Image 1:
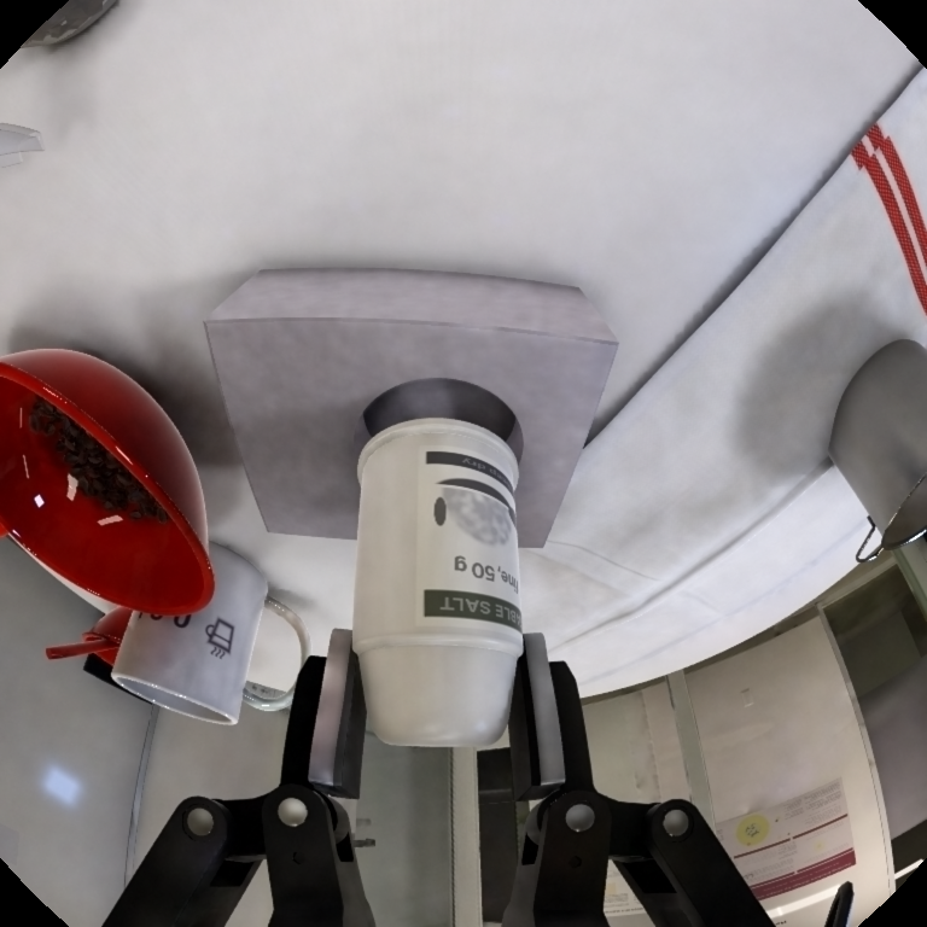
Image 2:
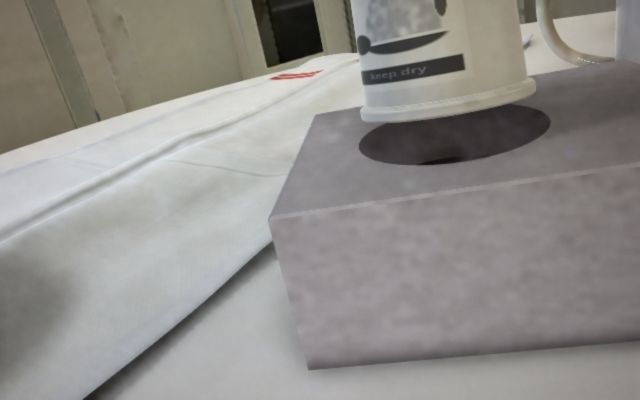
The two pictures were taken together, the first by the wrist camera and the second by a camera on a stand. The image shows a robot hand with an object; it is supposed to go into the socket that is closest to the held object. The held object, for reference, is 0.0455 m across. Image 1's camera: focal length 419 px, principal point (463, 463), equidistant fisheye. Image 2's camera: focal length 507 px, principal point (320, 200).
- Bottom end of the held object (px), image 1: (437, 473)
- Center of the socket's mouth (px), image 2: (449, 130)
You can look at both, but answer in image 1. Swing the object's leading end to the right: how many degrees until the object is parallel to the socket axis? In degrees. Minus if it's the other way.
0
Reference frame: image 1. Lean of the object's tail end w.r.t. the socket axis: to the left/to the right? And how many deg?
0°
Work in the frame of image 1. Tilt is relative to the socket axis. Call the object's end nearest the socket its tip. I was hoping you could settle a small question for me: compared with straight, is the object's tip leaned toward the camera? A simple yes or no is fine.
Yes
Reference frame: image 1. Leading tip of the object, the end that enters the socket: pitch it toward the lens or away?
Away
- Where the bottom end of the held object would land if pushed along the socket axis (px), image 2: (447, 127)
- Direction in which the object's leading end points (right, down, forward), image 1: [-0.01, -0.78, 0.63]
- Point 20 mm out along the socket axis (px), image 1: (436, 502)
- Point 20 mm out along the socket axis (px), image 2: (441, 55)
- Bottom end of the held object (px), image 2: (445, 105)
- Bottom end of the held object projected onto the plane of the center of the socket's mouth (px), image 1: (438, 458)
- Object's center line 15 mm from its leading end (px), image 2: (437, 48)
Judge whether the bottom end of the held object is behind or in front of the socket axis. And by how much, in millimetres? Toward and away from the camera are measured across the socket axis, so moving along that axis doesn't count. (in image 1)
3 mm behind
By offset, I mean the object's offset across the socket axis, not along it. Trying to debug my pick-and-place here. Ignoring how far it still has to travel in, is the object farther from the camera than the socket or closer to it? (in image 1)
Farther
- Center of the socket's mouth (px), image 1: (438, 450)
